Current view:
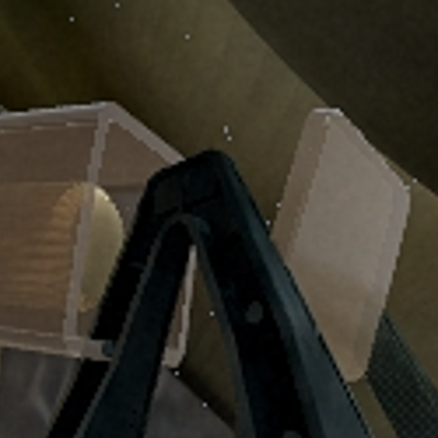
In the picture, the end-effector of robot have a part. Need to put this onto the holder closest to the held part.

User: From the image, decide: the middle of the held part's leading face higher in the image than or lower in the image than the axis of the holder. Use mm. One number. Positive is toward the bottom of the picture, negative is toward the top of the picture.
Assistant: +0.6
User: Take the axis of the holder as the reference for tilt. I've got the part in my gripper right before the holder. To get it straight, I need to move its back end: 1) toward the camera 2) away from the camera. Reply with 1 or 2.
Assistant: 2
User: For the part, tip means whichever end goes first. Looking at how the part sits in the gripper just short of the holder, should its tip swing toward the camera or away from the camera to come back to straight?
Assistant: Its tip should swing 15° toward the camera.
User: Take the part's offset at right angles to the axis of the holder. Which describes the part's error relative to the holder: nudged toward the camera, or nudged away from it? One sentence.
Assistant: It's nudged away from the camera.
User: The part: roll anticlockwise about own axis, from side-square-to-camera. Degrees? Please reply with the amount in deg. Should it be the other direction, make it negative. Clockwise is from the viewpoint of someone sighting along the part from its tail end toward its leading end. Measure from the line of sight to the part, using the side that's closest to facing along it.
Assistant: -11
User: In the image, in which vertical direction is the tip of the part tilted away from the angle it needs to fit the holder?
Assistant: Up
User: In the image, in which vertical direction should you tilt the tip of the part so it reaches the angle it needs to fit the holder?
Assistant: Down
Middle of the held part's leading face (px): (331, 257)
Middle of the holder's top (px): (146, 247)
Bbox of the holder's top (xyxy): [60, 91, 206, 368]
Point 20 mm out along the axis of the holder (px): (258, 251)
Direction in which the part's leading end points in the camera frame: [-0.83, -0.16, 0.53]
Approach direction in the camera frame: [-0.95, -0.03, 0.31]
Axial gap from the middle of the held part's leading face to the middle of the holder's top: 29.4 mm
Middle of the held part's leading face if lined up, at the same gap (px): (316, 253)
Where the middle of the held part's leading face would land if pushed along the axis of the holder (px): (175, 252)
